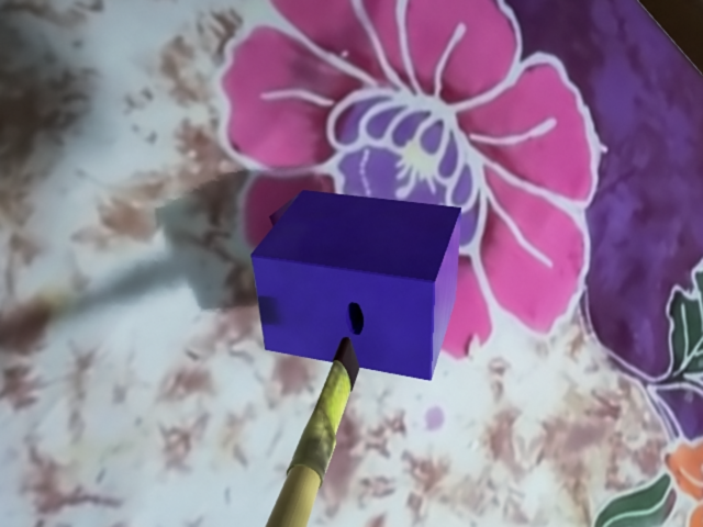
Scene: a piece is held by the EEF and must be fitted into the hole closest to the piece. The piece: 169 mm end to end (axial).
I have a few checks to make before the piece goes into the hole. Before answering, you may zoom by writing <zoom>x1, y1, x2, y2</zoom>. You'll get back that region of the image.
<zoom>250, 220, 520, 490</zoom>
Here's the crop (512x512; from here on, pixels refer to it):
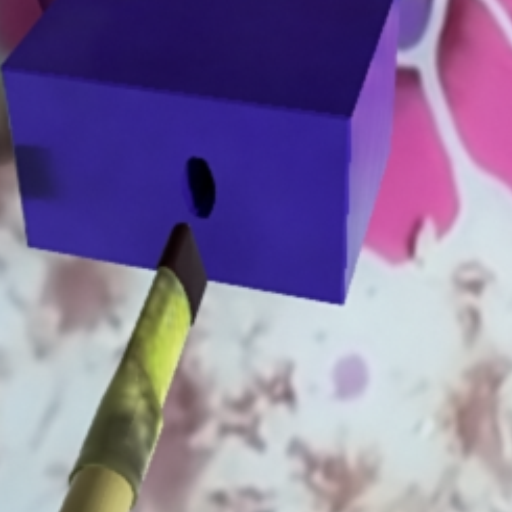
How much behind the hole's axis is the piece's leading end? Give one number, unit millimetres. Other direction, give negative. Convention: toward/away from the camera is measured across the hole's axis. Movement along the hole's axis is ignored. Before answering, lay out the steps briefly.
Leading end at [191, 251], hole at [198, 187]
Gap along the axis ≈ 16.8 mm
Pushed straight in, it lands at [227, 174]
Its miss has a component of 25.0 px toward the viewer
Scale that way ≈ 5.29 px/mm
Offset = 25.0 / 5.29 = 4.7 mm
Answer: -4.7
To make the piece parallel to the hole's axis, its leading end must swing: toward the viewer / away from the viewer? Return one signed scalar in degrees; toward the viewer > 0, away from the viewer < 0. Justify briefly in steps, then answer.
Leading end at [191, 251]
30 mm back along its center line: [130, 413]
If it were straight, that would be at [108, 427]
The difference has a component of 20.2 px toward the viewer
At about 5.69 px/mm, that's 20.2 / 5.69 = 3.6 mm
Its back end leans asin(3.6 / 30) = 7° that way, so its leading end points away from the viewer
Answer: 7
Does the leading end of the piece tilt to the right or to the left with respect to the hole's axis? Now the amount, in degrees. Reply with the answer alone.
Left, 3 degrees
